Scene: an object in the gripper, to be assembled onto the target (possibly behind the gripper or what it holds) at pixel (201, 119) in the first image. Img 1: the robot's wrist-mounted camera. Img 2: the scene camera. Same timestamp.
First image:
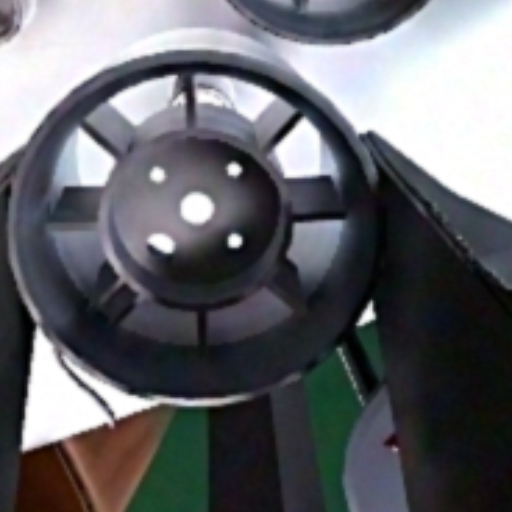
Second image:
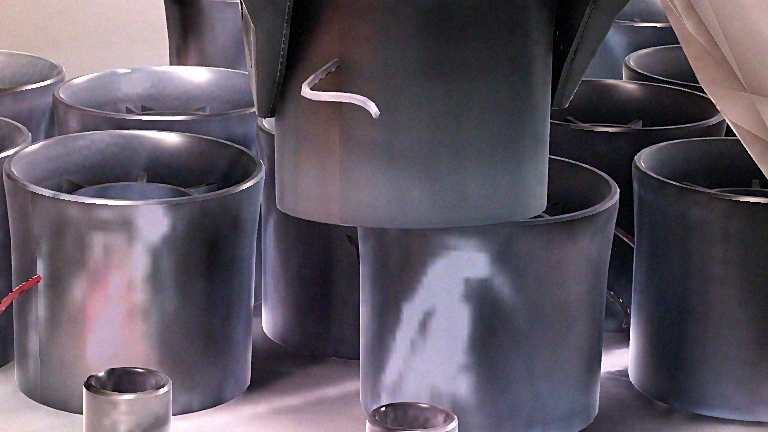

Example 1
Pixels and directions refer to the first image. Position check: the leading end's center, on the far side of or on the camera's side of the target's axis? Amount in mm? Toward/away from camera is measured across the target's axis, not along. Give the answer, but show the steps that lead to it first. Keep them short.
The first image: leading end at (198, 156), target at (201, 119)
The second image: leading end at (411, 204), target at (411, 416)
Let g be the gap along the axis, d the offset away from the first image's camera, and s the offset to the right in the first image
s ≈ -0.4 mm
In the first image it looks 7.5 mm out along the axis: 0.31 g + 0.95 d = 7.5
In the second image it looks 40.7 mm out along the axis: 0.94 g - 0.34 d + 0.07 s = 40.7
Solving: g = 41.3 mm, d = -5.6 mm
Answer: camera's side, 5.6 mm
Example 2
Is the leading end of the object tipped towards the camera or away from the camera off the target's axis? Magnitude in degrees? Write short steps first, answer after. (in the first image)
Leading end at (198, 156)
50 mm back along its center line: (195, 242)
If it were straight, that would be at (195, 274)
The difference has a component of 31.3 px towards the camera
At about 5.98 px/mm, that's 31.3 / 5.98 = 5.2 mm
Its back end leans asin(5.2 / 50) = 6° that way, so its leading end points away from the camera
Answer: away, 6°
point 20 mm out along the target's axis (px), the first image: (200, 146)
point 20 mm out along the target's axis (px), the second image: (415, 319)
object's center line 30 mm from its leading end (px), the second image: (412, 50)
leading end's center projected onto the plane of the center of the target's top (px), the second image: (404, 406)
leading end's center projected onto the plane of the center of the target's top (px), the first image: (200, 97)
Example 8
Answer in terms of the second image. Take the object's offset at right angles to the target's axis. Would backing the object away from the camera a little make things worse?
Yes
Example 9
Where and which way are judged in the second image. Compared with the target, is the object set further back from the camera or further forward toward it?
Further back
